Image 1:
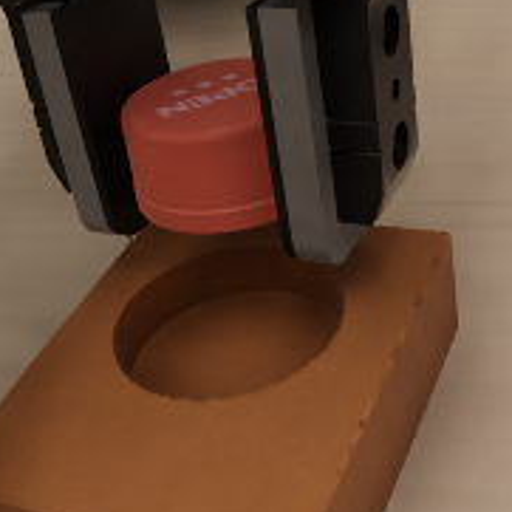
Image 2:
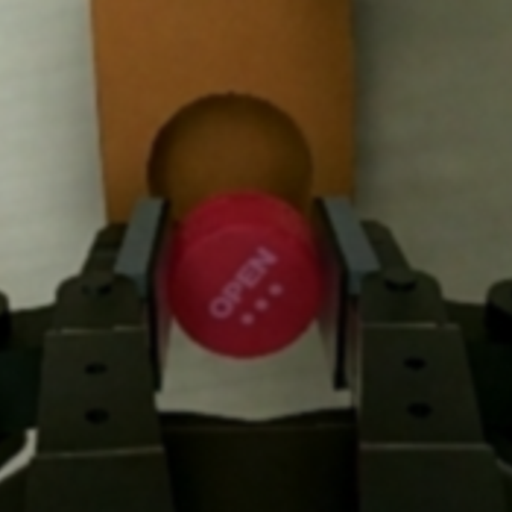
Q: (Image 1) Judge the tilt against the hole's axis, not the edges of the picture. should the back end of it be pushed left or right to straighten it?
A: left
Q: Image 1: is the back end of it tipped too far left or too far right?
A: right
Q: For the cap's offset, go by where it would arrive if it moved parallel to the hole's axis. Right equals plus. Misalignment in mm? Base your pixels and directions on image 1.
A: 5.8 mm
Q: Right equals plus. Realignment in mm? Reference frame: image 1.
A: -5.8 mm
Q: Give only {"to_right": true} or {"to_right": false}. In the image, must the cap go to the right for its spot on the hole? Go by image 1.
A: {"to_right": false}
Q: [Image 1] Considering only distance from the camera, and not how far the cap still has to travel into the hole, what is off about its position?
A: It is too far from the camera
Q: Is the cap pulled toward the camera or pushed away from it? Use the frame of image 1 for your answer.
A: pushed
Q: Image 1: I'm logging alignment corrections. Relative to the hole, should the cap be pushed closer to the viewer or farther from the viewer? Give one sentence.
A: It should be pushed closer to the viewer.
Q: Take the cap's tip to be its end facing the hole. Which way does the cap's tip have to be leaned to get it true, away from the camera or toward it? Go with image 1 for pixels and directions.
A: Away
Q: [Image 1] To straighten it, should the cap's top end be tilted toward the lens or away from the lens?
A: Toward the lens, 2.7 degrees.
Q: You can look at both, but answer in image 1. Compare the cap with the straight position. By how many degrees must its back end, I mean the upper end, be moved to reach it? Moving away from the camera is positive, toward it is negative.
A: -2.7°
